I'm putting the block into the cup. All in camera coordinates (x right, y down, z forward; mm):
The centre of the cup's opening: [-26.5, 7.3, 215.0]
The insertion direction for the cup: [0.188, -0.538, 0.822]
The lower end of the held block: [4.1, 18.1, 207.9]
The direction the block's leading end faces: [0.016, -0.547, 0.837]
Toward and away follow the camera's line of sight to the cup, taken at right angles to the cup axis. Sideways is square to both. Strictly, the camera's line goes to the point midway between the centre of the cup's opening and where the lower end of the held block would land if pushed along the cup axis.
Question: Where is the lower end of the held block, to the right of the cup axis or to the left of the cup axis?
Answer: right

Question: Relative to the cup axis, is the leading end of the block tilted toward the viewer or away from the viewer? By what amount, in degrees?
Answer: away, 3°

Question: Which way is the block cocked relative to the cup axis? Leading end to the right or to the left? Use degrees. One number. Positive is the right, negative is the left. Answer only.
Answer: -9
